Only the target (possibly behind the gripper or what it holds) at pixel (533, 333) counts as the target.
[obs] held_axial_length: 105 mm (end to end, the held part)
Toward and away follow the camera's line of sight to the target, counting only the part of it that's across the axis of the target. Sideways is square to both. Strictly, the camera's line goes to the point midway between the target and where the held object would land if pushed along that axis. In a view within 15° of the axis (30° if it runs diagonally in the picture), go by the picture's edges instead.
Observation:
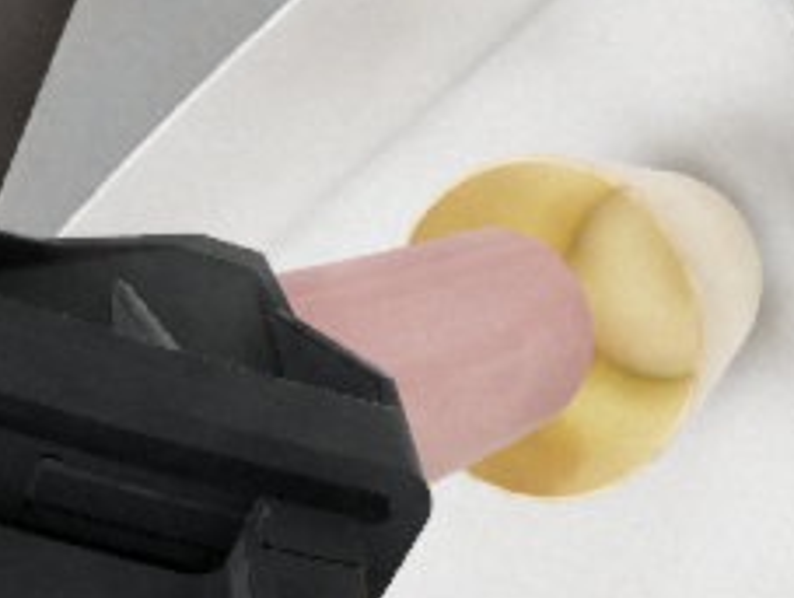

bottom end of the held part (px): (497, 331)
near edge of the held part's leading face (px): (586, 295)
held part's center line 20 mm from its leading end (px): (450, 349)
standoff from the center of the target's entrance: 7.2 mm
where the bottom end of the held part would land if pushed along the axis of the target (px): (513, 325)
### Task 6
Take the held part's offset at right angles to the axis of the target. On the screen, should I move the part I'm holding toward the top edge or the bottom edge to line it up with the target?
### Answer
bottom
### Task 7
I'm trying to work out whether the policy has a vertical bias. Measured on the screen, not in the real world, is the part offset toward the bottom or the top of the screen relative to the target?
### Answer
Top
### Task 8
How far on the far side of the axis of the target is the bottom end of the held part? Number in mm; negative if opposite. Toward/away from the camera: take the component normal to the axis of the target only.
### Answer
3.9
